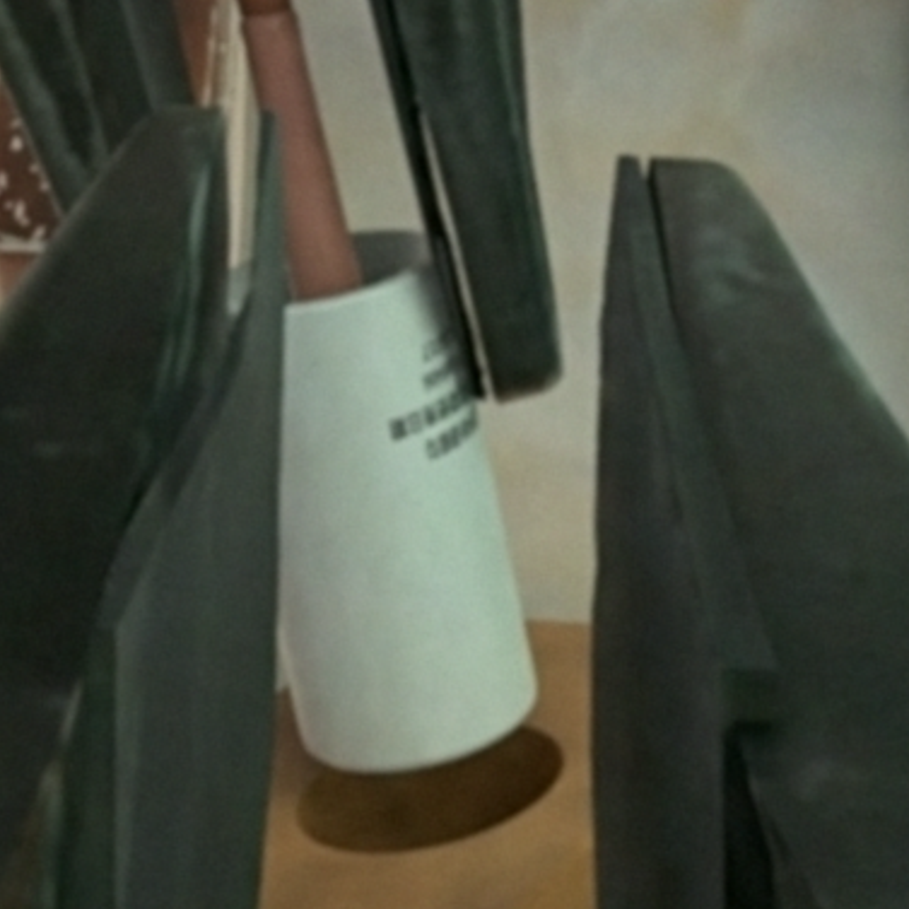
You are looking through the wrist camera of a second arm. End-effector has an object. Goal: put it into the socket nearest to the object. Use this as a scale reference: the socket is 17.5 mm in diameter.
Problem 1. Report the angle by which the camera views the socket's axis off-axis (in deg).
65 degrees

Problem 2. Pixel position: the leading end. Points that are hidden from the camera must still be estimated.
(421, 722)

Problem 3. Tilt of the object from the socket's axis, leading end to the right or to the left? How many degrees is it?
left, 1 degree

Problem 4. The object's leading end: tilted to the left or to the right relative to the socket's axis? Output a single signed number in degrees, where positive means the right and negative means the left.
-1

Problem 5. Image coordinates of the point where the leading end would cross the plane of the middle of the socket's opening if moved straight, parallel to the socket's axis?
(429, 754)

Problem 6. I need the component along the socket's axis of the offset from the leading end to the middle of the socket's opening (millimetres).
2.2 mm

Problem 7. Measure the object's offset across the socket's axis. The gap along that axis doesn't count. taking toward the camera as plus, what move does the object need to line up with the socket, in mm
+4.6 mm

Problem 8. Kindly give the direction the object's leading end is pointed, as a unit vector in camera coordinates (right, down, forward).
[0.20, 0.96, 0.19]

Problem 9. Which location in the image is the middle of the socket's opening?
(429, 785)

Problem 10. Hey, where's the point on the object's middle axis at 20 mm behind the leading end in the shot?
(358, 433)

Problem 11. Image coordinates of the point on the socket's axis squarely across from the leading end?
(422, 753)

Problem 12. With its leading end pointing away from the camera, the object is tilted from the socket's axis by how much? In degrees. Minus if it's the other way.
0

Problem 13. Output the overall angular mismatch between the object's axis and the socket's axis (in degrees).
1 degree
